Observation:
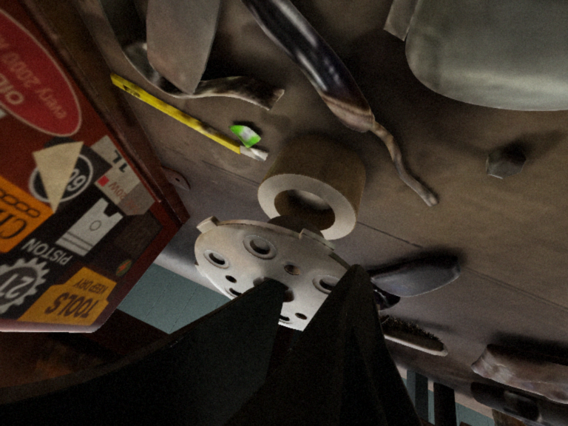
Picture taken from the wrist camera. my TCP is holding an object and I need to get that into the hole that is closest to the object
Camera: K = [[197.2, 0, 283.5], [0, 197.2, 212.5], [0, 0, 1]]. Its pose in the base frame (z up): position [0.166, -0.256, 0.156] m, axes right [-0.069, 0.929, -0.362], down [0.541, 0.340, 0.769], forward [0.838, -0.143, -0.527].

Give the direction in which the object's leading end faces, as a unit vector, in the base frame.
[0.22, -0.01, -0.97]

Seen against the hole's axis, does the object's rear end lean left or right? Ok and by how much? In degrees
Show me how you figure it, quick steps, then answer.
Leading end at (293, 239)
30 mm back along its center line: (280, 272)
If it were straight, that would be at (278, 276)
The difference has a component of 0.0 px left
At about 1.52 px/mm, that's 0.0 / 1.52 = 0.0 mm
Its rear end leans asin(0.0 / 30) = 0° that way
Answer: 0°

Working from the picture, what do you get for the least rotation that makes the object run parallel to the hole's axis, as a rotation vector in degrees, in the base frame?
[1, 13, 0]

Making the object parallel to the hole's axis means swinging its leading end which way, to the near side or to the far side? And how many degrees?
Near side, 13°

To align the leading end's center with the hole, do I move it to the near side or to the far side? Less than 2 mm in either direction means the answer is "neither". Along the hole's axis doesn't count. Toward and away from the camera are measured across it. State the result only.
neither

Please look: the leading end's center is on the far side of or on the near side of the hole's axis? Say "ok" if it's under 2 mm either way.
ok

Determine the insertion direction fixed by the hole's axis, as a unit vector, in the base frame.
[0.00, 0.00, -1.00]

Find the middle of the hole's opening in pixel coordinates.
(303, 212)

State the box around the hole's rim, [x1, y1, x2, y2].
[274, 189, 335, 230]

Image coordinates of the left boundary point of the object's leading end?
(264, 227)

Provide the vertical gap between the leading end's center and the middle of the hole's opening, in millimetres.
26.4 mm

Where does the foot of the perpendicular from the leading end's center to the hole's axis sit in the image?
(292, 239)

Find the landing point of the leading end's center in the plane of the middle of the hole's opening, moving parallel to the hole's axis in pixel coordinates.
(304, 212)
